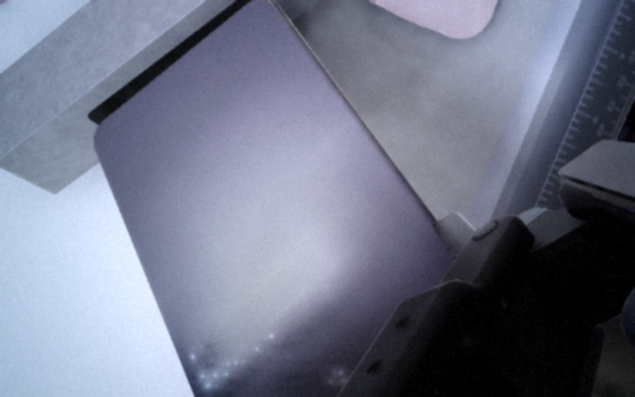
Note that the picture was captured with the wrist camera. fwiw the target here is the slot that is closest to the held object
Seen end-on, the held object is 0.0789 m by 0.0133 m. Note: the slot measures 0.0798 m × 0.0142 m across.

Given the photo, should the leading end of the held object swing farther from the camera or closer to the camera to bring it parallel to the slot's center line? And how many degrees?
4.4 deg farther
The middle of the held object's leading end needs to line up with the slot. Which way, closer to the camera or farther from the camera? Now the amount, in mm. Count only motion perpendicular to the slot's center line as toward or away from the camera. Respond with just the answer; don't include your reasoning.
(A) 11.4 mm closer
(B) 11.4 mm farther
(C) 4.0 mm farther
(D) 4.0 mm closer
C
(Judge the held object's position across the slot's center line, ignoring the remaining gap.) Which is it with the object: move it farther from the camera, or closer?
Move it farther from the camera, 4.0 mm.
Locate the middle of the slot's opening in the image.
(181, 63)
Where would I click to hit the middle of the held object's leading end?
(183, 70)
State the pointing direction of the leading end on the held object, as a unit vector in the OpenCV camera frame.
[-0.46, -0.74, 0.49]
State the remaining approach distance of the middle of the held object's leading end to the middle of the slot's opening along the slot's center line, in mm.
8.5 mm
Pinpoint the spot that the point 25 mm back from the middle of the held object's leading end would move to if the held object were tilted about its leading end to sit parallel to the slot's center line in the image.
(199, 119)
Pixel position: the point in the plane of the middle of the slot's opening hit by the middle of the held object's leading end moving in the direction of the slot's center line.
(178, 55)
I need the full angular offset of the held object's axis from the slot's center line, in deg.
8.9
